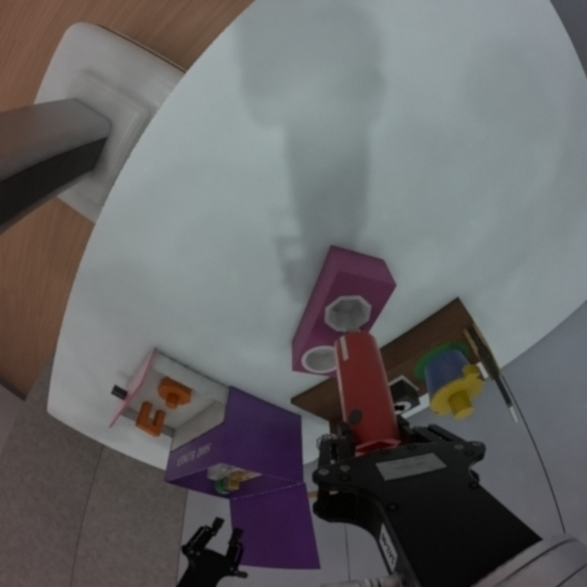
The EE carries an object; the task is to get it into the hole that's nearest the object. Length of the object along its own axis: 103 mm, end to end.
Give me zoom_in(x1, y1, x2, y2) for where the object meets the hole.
zoom_in(260, 280, 470, 490)
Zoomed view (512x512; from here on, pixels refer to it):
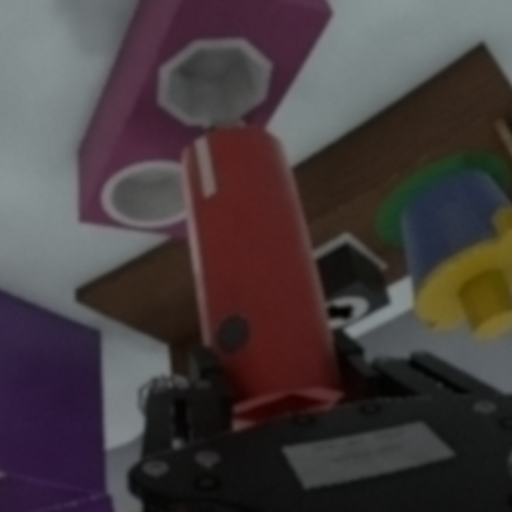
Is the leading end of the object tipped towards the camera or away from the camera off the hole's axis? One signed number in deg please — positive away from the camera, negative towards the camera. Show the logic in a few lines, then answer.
If it were straight, the object would be seen about 46° from end-on
It's seen about 52° from end-on
Its rear end leans 52 - 46 = 6° away from the camera, so its leading end points towards the camera
=> -6
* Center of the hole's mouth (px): (214,84)
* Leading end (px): (224,123)
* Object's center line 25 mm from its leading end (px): (236,181)
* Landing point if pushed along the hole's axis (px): (214,83)
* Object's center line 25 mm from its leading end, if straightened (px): (236,177)
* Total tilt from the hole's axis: 6 degrees
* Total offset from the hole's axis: 0.2 mm
